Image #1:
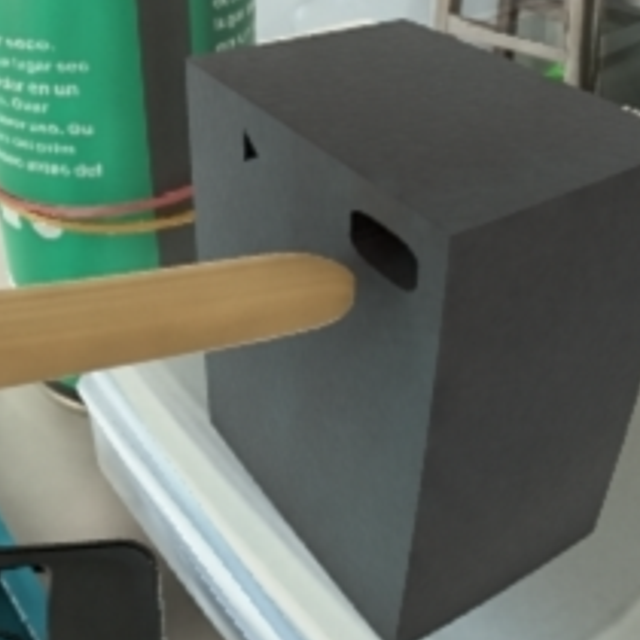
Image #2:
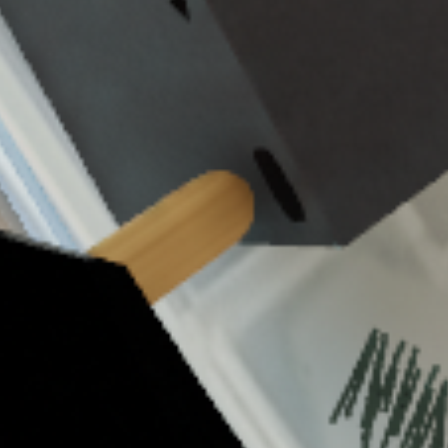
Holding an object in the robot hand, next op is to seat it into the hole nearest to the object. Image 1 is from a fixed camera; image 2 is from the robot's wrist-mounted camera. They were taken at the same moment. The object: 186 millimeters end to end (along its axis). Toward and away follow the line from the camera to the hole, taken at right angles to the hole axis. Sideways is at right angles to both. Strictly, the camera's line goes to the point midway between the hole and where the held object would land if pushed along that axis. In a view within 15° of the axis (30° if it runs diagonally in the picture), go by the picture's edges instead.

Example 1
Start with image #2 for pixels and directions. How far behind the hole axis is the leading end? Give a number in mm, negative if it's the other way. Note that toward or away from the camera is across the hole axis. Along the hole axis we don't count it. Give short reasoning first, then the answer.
Image #2: leading end at (245, 189), hole at (279, 185)
Image #1: leading end at (346, 280), hole at (382, 249)
Let g be the gap along the axis, d the offset away from image #2's camera, and s the offset downward in image #2
s ≈ -2.1 mm
In image #2 it looks 4.0 mm out along the axis: 0.88 g + 0.47 d = 4.0
In image #1 it looks 1.7 mm across the axis (down is positive): 0.93 d + 0.37 s = 1.7
Solving: g = 3.1 mm, d = 2.7 mm
So: 2.7

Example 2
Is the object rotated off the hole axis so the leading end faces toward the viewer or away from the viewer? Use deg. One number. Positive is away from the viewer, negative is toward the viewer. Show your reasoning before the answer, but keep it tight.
Leading end at (245, 189)
10 mm back along its center line: (194, 225)
If it were straight, that would be at (189, 227)
The difference has a component of 4.3 px toward the viewer
At about 3.03 px/mm, that's 4.3 / 3.03 = 1.4 mm
Its back end leans asin(1.4 / 10) = 8° that way, so its leading end points away from the viewer
So: 8

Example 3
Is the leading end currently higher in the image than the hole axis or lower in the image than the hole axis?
Higher

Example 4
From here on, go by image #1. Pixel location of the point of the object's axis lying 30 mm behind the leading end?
(42, 329)

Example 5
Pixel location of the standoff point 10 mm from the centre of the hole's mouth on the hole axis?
(292, 279)

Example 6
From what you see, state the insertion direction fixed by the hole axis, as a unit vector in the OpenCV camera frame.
[0.88, -0.21, 0.43]

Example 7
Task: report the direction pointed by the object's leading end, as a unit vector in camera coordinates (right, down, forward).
[0.89, -0.07, 0.46]

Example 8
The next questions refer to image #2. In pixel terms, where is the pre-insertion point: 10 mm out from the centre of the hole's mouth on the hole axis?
(223, 223)

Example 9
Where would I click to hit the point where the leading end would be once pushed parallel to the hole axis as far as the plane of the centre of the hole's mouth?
(262, 177)

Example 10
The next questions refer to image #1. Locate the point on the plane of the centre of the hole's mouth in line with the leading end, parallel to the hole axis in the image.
(372, 270)
